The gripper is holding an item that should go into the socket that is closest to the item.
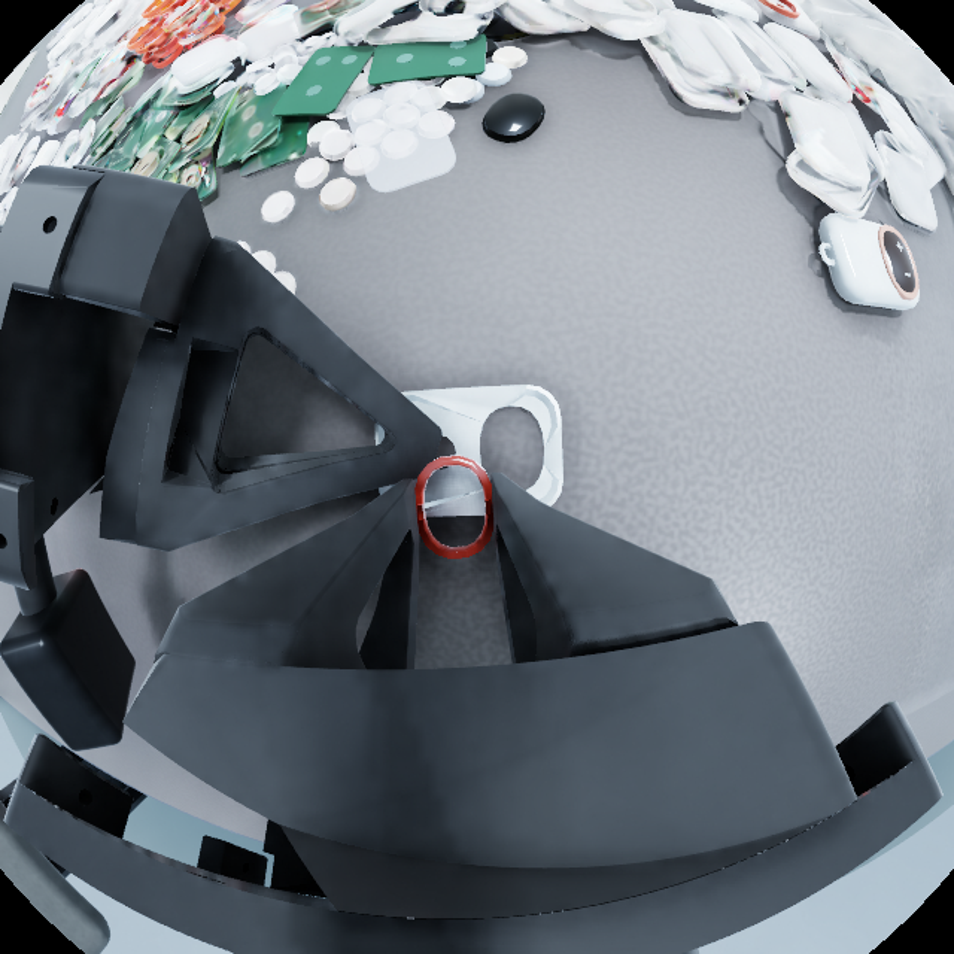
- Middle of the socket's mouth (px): (467, 451)
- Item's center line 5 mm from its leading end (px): (454, 509)
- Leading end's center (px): (454, 506)
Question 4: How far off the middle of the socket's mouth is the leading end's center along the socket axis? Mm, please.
Unclear when looking along the axis: about 0 to 7 mm. A side view would help.
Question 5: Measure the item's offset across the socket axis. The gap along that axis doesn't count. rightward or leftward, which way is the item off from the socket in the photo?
leftward
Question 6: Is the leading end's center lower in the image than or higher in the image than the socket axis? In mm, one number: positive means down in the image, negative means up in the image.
15.0
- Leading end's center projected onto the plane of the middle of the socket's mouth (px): (456, 504)
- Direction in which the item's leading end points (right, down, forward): [-0.02, -0.10, 0.99]
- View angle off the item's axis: 10°
